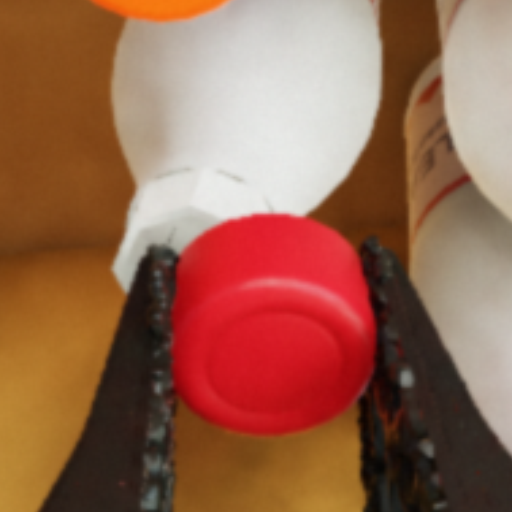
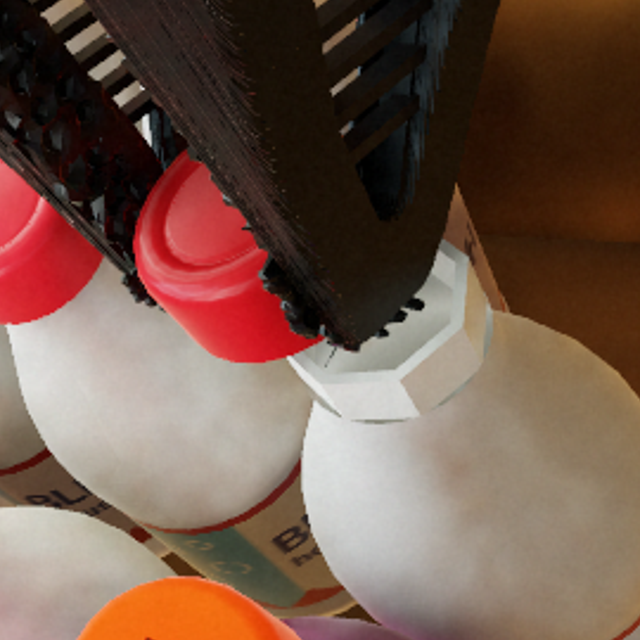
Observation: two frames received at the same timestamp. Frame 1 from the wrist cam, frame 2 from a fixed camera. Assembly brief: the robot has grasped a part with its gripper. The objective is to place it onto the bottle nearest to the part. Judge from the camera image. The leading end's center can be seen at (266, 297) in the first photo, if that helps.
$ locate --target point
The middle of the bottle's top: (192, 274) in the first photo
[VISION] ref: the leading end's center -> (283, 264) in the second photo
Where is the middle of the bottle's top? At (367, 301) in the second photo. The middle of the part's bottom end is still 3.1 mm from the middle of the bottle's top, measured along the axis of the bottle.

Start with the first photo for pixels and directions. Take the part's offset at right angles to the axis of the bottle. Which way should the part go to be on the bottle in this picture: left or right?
left
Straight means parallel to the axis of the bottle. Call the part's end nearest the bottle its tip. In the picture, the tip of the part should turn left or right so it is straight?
right
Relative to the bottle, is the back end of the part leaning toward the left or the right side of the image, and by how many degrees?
Toward the right side, 10 degrees
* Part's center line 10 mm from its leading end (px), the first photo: (271, 344)
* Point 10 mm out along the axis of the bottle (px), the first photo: (180, 317)
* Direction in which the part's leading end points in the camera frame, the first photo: [-0.07, -0.54, 0.84]
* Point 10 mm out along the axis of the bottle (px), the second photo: (344, 260)
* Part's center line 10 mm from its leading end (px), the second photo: (245, 220)
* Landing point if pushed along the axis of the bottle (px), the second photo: (291, 275)
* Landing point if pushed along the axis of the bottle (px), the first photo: (268, 284)
